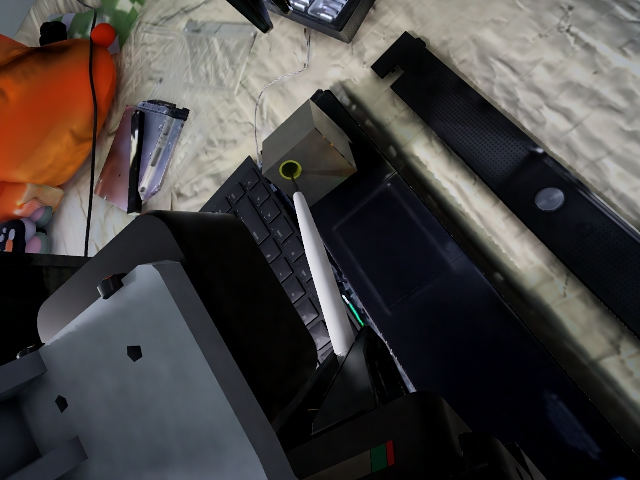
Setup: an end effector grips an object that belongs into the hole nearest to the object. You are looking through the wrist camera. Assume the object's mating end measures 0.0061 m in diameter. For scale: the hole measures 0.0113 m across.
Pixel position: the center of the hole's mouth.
(290, 170)
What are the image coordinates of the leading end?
(291, 173)
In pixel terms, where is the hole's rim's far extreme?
(291, 177)
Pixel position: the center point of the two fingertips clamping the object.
(359, 344)
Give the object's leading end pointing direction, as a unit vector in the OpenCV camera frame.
[-0.25, -0.76, 0.59]
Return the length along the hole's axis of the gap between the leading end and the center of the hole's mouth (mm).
2 mm
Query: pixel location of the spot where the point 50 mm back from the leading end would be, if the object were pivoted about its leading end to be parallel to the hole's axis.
(295, 226)
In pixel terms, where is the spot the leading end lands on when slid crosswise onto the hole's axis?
(290, 171)
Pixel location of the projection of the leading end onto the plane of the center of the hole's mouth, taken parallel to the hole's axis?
(291, 172)
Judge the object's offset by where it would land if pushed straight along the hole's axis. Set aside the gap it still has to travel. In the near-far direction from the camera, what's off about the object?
It's too far from the camera.
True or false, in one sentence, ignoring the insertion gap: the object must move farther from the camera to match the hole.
False, it must not move farther from the camera.
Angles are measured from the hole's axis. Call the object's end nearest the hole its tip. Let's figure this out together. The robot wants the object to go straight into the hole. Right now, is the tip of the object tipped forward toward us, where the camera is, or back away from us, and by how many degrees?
Forward toward us, 9 degrees.
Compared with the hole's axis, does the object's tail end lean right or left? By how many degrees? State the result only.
Right, 8°
